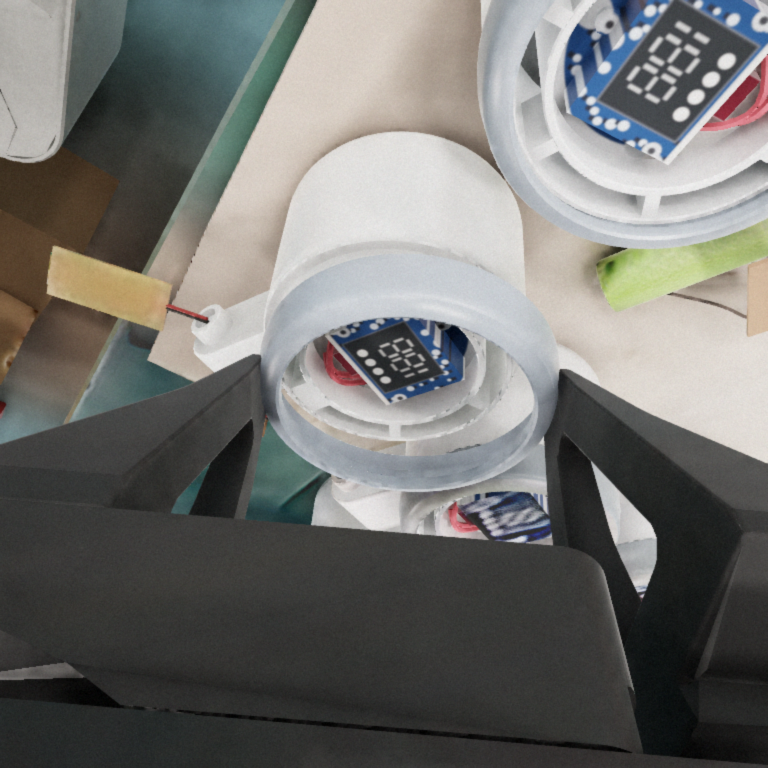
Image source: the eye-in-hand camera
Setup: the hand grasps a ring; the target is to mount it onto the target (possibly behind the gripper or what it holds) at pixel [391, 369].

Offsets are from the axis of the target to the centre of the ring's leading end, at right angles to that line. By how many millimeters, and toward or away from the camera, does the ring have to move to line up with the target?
6.0 mm away from the camera.
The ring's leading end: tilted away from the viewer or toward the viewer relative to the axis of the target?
away
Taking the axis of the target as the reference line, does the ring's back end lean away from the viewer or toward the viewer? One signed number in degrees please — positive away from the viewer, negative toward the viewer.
-2
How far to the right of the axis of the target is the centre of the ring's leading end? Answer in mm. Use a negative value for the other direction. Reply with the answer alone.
3.6
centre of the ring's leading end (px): [408, 370]
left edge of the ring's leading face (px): [262, 358]
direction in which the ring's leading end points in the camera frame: [0.07, -0.73, 0.67]
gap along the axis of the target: 5.3 mm
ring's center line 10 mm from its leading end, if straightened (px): [405, 408]
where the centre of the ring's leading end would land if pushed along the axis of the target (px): [410, 351]
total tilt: 2 degrees
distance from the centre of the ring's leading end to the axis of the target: 7.1 mm
